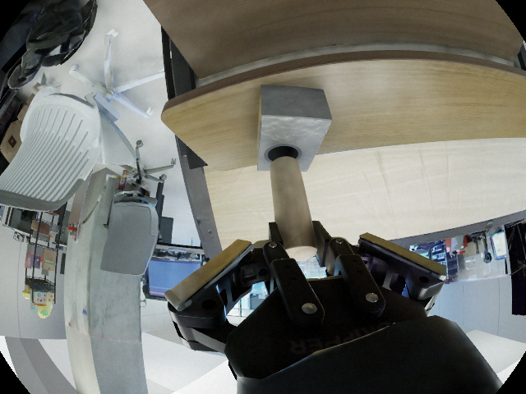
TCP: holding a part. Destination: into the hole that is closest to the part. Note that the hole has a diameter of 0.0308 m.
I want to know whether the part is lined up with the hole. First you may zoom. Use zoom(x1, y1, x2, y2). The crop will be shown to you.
zoom(180, 110, 340, 270)
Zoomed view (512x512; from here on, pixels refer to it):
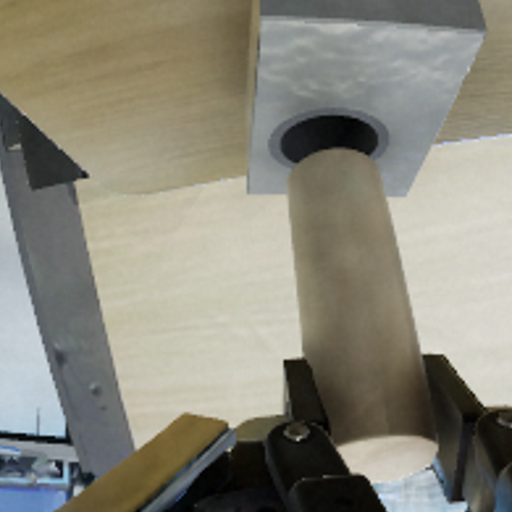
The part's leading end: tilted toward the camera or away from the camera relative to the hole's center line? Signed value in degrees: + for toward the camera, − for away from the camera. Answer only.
-16
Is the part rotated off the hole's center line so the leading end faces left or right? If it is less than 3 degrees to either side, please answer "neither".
Left
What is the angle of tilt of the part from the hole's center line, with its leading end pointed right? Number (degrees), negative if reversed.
-4
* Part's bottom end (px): [334, 183]
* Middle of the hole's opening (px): [329, 143]
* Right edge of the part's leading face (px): [381, 177]
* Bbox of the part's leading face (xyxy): [286, 146, 381, 215]
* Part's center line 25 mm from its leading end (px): [344, 245]
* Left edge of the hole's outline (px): [279, 147]
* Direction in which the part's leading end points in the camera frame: [-0.05, -0.79, 0.61]
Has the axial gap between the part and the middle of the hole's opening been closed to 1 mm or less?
No
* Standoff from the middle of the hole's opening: 0.0127 m
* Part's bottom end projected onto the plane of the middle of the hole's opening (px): [331, 148]
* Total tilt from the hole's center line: 16 degrees
